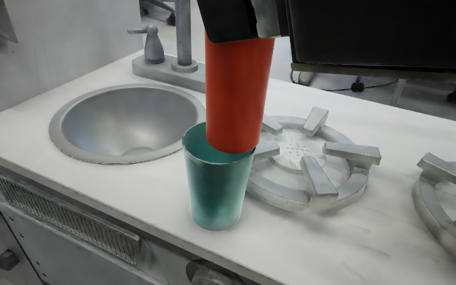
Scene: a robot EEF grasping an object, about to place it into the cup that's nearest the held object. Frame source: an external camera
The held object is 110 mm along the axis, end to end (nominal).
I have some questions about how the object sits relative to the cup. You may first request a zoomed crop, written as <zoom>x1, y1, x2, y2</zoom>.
<zoom>110, 0, 320, 210</zoom>
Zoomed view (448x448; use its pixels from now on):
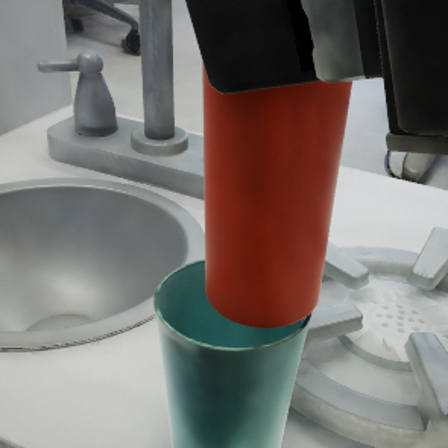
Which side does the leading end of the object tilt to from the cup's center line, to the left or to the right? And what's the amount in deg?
1° right
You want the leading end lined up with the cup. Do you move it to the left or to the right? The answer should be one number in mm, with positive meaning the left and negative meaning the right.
8.4
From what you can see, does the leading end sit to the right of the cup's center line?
Yes
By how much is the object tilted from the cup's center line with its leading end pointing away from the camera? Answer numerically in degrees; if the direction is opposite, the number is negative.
4
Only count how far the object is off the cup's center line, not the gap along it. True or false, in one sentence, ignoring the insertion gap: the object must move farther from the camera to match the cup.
False, it must not move farther from the camera.
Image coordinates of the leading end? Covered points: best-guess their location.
[262, 291]
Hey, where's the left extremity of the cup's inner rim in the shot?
[158, 293]
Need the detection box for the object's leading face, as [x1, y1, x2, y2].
[205, 257, 319, 329]
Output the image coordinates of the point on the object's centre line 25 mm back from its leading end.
[267, 220]
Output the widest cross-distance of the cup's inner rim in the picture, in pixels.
151
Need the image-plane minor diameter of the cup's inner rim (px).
89
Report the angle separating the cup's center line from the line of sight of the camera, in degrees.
54
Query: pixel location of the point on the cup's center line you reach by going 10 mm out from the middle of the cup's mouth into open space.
[235, 270]
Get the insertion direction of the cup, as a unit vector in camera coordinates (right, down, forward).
[-0.06, 0.80, 0.59]
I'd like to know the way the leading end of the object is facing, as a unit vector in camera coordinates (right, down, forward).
[-0.04, 0.76, 0.65]
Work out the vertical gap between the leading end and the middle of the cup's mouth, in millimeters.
2.0
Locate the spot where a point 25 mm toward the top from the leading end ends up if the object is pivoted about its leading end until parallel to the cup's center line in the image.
[269, 217]
